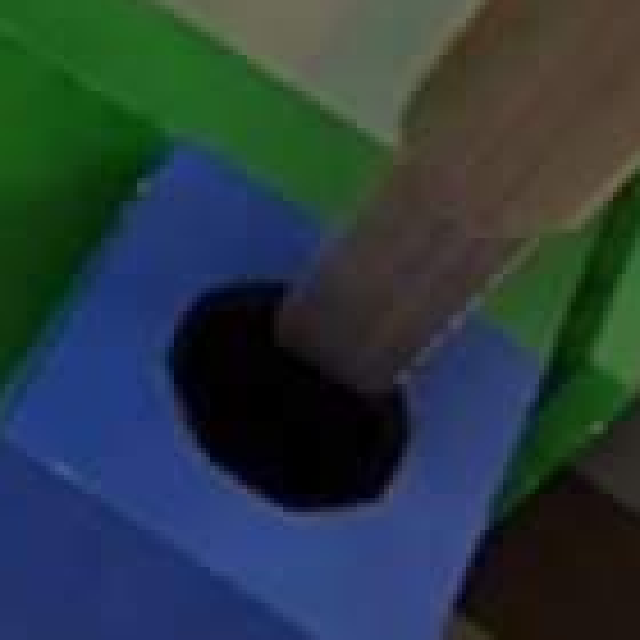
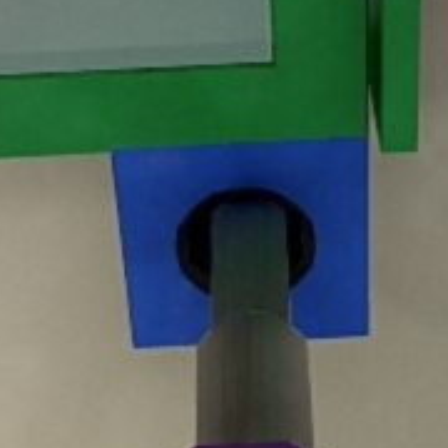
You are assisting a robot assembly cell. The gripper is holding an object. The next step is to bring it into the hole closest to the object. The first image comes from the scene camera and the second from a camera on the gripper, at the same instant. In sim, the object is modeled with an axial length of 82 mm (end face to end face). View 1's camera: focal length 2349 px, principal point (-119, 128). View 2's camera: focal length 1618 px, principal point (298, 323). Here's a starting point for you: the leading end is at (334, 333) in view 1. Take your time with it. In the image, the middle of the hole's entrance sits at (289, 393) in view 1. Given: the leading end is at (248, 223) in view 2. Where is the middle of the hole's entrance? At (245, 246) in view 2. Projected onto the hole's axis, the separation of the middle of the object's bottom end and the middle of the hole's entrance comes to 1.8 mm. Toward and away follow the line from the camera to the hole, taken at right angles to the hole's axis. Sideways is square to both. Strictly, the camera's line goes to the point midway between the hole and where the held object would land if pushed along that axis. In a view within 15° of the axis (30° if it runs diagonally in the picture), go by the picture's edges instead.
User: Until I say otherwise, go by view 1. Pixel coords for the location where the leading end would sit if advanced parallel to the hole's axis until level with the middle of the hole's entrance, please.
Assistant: (321, 348)
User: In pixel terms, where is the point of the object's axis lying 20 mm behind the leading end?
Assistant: (484, 164)
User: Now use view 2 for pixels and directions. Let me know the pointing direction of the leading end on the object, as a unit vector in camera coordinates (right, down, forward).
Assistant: [-0.04, -0.66, 0.75]
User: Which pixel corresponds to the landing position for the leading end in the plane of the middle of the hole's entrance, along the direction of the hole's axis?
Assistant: (248, 213)
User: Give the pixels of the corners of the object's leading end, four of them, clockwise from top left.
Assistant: (215, 199), (279, 196), (281, 246), (219, 249)
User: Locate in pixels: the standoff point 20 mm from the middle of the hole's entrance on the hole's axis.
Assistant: (250, 356)
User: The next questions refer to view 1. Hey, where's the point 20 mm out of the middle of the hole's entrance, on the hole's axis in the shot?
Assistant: (447, 213)
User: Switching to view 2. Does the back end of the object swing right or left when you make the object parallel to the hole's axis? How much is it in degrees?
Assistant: 1° right
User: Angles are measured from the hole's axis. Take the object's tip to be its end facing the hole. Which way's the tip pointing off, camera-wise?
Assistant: Toward the camera.
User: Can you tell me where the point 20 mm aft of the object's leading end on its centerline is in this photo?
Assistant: (252, 344)
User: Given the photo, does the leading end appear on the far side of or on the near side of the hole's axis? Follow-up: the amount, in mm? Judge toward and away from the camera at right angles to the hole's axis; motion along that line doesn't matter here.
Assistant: 4.4 mm to the near side
